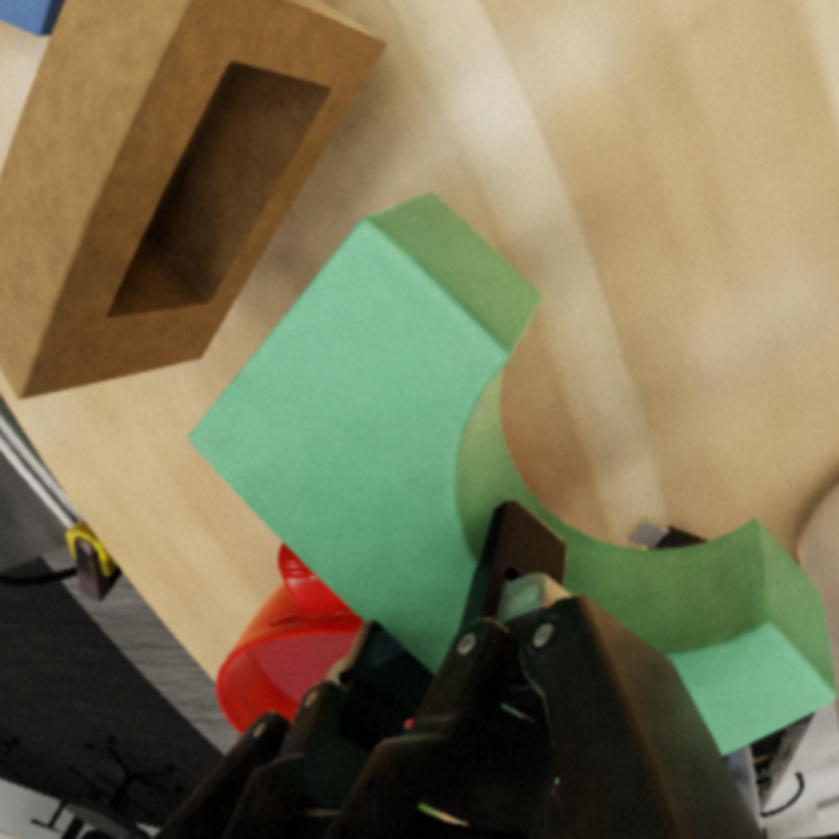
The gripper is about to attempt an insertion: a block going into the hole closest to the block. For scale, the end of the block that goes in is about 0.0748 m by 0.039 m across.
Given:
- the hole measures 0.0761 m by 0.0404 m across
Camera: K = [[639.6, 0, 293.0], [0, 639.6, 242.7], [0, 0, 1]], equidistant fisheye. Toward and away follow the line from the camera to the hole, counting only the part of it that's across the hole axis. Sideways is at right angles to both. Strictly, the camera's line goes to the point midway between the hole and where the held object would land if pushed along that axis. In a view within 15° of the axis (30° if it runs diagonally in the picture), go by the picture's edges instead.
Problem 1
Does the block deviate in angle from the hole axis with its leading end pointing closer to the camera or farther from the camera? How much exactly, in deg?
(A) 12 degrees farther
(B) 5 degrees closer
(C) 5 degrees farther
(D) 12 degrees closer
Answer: D

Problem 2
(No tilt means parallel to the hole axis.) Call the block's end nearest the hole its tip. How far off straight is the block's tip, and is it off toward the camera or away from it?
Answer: 12°, toward the camera

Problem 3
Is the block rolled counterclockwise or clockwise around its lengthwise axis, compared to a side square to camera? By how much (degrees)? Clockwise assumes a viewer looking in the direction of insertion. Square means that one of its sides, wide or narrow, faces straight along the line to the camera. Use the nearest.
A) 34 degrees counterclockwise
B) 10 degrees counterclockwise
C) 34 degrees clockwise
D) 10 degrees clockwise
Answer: A

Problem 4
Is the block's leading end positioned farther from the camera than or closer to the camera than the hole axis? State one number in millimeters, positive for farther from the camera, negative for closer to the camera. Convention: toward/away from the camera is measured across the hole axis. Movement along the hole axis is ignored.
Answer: 0.4

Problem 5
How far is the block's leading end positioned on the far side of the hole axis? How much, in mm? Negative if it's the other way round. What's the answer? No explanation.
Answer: 0.4

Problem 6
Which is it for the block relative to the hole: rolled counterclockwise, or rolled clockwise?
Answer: counterclockwise

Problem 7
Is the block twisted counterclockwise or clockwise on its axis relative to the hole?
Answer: counterclockwise

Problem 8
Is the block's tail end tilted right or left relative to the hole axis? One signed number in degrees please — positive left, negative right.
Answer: 0

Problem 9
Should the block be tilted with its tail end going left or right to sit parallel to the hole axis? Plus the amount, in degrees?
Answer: 0 degrees
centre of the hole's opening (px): [217, 202]
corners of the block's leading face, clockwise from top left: [360, 212], [429, 186], [268, 380], [183, 437]
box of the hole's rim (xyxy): [105, 60, 333, 318]
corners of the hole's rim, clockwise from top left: [229, 60], [333, 88], [210, 302], [105, 318]
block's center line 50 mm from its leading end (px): [456, 470]
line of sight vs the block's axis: 81 degrees
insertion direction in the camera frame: [-0.64, -0.62, 0.45]
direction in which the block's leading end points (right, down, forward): [-0.69, -0.68, 0.25]
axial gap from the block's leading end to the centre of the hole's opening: 39.2 mm
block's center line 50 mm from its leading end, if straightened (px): [457, 473]
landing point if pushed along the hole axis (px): [205, 215]
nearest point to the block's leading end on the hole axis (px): [316, 303]
